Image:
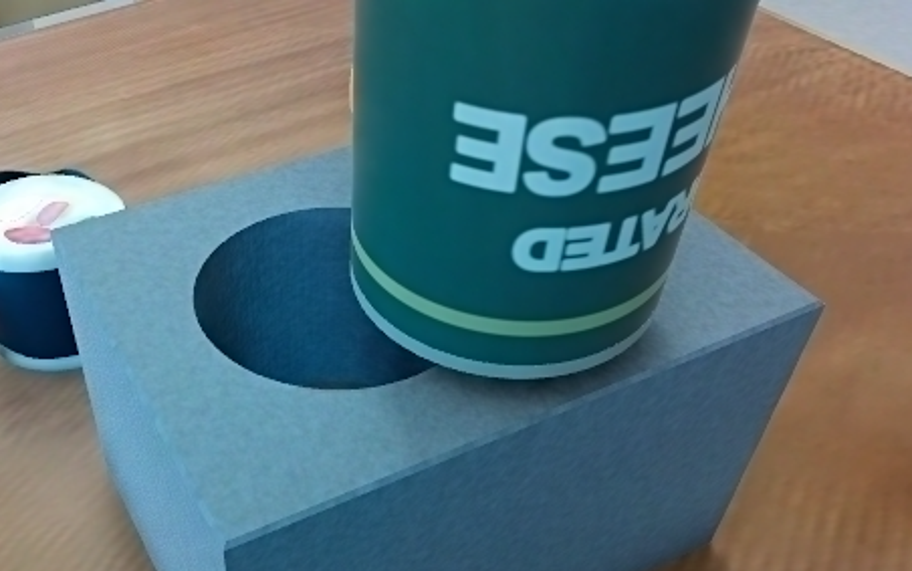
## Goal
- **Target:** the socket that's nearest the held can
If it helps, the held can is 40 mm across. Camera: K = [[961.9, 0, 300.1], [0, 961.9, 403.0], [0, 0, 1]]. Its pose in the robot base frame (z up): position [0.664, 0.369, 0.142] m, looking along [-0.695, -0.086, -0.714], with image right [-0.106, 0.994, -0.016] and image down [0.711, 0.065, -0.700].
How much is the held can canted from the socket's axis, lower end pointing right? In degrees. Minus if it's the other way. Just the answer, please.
0
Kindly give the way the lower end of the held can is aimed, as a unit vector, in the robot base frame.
[-0.05, 0.01, -1.00]
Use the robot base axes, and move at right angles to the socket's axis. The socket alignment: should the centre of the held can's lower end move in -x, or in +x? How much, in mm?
3.1 mm -x
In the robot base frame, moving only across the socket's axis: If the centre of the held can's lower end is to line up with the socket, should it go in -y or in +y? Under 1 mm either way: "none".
-y
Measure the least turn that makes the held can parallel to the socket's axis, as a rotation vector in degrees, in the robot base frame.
[0, -3, 0]
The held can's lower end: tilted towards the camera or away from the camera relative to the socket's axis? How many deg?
3° away
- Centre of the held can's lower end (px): [501, 272]
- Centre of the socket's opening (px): [336, 289]
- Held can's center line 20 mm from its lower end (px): [523, 141]
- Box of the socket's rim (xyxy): [193, 207, 481, 389]
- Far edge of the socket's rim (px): [351, 207]
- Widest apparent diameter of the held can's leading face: 309 px
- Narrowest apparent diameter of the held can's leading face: 198 px
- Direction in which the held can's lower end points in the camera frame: [0.03, 0.67, 0.75]
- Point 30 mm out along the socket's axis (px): [339, 91]
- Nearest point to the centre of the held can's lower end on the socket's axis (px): [337, 249]
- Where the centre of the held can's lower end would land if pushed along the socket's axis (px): [495, 311]
